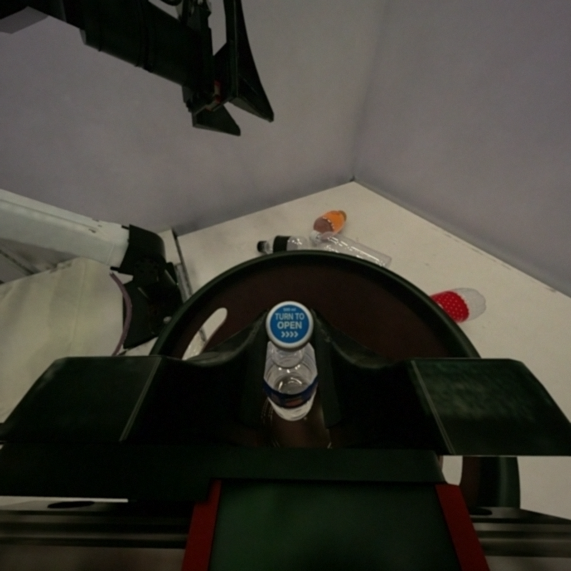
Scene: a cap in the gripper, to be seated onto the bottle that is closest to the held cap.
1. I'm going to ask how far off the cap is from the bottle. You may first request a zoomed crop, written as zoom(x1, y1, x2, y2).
zoom(250, 280, 350, 380)
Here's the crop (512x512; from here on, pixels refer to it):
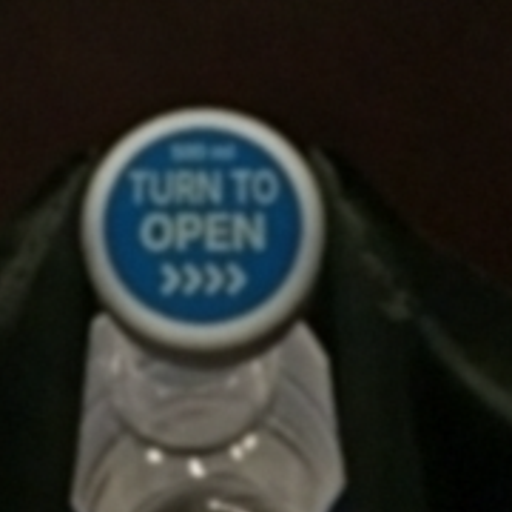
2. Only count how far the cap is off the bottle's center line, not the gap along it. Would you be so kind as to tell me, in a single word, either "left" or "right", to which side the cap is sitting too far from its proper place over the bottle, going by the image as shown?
right
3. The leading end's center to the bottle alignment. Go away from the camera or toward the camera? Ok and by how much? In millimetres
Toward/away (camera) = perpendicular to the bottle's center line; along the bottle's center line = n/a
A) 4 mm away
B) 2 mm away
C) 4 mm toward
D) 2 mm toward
A
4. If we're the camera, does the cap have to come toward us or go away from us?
away from us
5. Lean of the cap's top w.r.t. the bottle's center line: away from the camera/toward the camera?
Toward
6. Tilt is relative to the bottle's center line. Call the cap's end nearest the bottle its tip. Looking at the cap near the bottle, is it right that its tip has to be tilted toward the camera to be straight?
Yes
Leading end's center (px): (205, 251)
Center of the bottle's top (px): (186, 321)
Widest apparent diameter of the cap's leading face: 230 px
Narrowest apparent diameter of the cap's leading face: 228 px
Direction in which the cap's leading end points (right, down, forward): [0.05, 0.44, 0.90]
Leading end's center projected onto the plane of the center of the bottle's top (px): (212, 344)
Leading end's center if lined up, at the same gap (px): (175, 227)
